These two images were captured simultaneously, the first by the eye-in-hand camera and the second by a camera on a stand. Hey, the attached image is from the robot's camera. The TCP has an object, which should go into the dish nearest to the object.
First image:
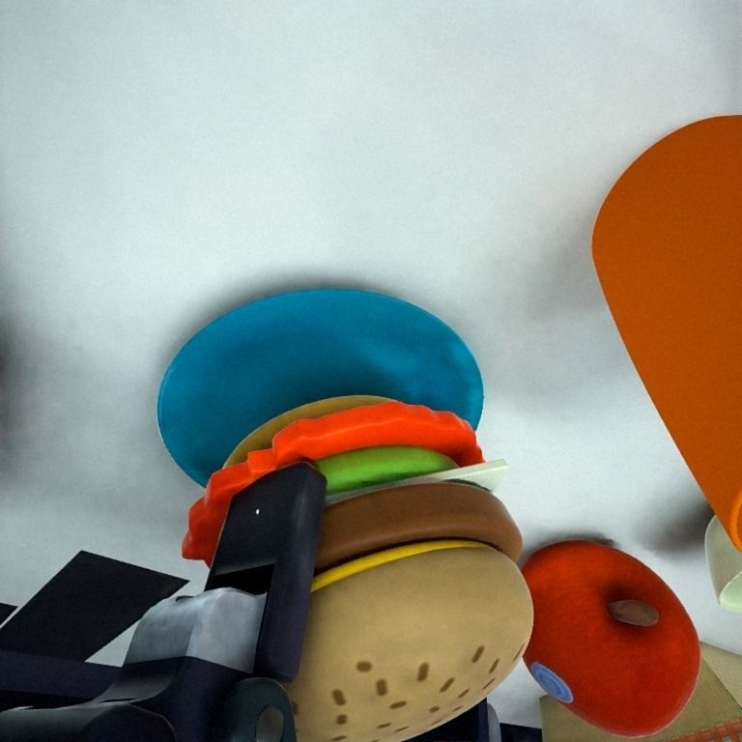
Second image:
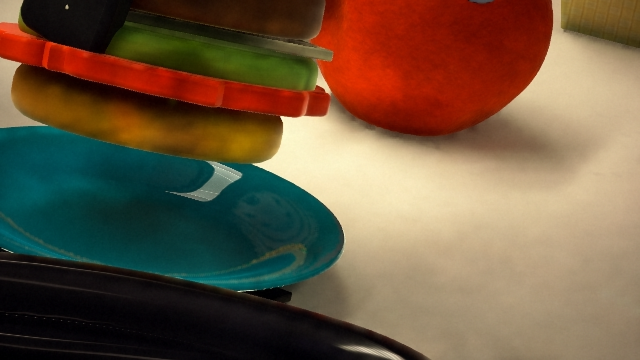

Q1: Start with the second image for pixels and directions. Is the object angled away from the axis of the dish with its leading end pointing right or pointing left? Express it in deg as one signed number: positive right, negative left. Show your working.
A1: Leading end at [142, 136]
30 mm back along its center line: [168, 6]
If it were straight, that would be at [165, 9]
The difference has a component of 2.7 px right
At about 4.49 px/mm, that's 2.7 / 4.49 = 0.6 mm
Its rear end leans asin(0.6 / 30) = 1° that way, so its leading end points left
=> -1

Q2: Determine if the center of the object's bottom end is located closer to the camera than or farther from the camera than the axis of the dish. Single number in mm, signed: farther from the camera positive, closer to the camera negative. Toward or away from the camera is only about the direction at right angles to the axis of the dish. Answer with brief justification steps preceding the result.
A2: The second image: leading end at [142, 136], dish at [136, 198]
The first image: leading end at [329, 463], dish at [327, 426]
Let g be the gap along the axis, d the offset away from the second image's camera, and s the offset to the right in the second image
s ≈ -1.0 mm
In the second image it looks 14.1 mm out along the axis: 0.94 g + 0.33 d = 14.1
In the first image it looks -0.3 mm across the axis (right is positive): 0.93 d - 0.37 s = -0.3
Solving: g = 15.3 mm, d = -0.7 mm
=> -0.7

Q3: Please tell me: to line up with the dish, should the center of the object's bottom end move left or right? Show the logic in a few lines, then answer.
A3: Leading end at [142, 136], dish at [136, 198]
Gap along the axis ≈ 15.2 mm
Pushed straight in, it lands at [131, 198]
Its miss has a component of 4.5 px left
Scale that way ≈ 4.36 px/mm
Offset = 4.5 / 4.36 = 1.0 mm
=> right

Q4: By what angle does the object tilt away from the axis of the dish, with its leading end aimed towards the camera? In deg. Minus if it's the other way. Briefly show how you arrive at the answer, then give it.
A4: If it were straight, the object would be seen about 73° from end-on
It's seen about 83° from end-on
Its rear end leans 83 - 73 = 10° farther from the camera, so its leading end points closer to the camera
=> 10
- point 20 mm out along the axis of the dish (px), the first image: [331, 479]
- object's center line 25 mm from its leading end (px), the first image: [351, 544]
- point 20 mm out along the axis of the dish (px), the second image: [151, 116]
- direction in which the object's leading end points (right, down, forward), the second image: [-0.21, 0.97, 0.13]
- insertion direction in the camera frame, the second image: [-0.20, 0.93, 0.30]
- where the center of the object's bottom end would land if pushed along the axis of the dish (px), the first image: [326, 424]
